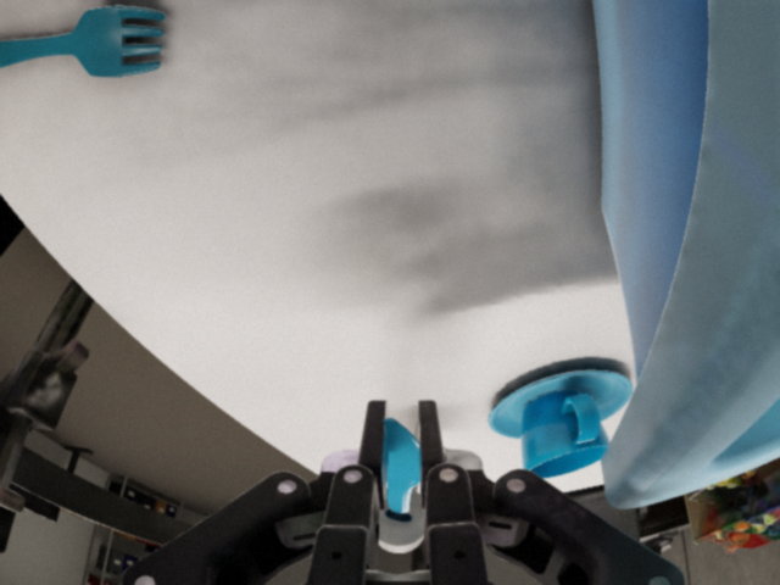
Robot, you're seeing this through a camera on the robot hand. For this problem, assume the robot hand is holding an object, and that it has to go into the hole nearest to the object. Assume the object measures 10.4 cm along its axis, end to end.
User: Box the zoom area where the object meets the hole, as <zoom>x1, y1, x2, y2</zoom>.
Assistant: <zoom>330, 440, 460, 570</zoom>
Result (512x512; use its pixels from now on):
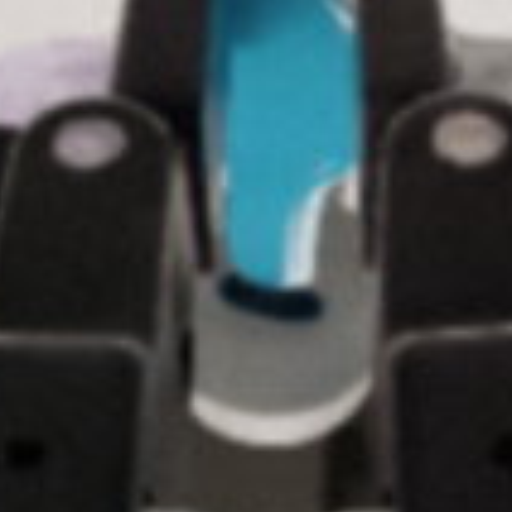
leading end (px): (272, 280)
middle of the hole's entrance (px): (270, 297)
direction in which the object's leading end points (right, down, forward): [0.01, 0.75, 0.67]
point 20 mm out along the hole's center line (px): (268, 271)
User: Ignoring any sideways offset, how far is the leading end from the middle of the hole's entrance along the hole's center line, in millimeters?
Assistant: Unclear from nearly end-on: about 0 to 9 mm. A look from the side would help.
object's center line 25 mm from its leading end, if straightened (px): (270, 244)
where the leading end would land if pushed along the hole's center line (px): (272, 285)
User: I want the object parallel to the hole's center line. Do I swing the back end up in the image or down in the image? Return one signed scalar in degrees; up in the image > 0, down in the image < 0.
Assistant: -5.6
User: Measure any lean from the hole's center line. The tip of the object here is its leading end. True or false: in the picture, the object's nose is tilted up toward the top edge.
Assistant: False
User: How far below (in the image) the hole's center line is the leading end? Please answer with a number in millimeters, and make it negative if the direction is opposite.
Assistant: -2
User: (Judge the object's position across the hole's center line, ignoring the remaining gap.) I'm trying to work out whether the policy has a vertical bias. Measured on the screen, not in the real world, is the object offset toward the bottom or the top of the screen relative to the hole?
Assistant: Top
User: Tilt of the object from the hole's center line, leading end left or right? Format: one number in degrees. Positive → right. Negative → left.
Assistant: -1.2
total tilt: 5.7 degrees
